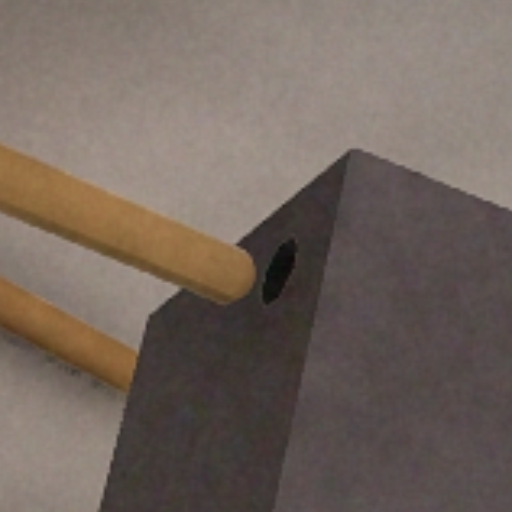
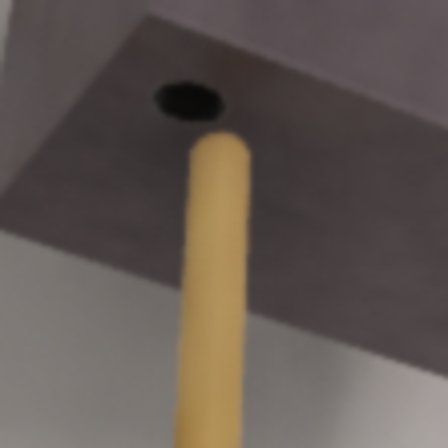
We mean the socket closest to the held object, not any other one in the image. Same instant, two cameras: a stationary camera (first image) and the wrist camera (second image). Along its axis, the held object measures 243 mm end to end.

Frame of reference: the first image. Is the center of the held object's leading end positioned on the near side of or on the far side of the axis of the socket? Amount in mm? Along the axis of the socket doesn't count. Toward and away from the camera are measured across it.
2 mm to the near side

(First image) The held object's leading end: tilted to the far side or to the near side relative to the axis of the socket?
far side

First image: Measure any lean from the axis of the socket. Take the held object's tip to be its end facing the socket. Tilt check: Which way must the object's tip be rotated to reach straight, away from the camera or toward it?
The tip must be rotated 8° toward the camera.

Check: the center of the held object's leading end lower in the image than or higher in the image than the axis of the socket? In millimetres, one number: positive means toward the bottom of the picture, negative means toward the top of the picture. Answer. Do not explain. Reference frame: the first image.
2

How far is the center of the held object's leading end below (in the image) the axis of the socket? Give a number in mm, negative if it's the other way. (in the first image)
2
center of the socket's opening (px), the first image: (279, 271)
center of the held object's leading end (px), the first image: (245, 282)
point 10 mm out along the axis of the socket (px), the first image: (170, 227)
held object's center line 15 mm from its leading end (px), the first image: (88, 215)
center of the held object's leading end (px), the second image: (220, 142)
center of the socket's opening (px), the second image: (189, 102)
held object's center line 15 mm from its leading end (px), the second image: (213, 310)
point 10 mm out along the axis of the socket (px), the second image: (171, 218)
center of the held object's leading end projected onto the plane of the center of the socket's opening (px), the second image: (226, 107)
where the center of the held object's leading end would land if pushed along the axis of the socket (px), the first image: (278, 295)
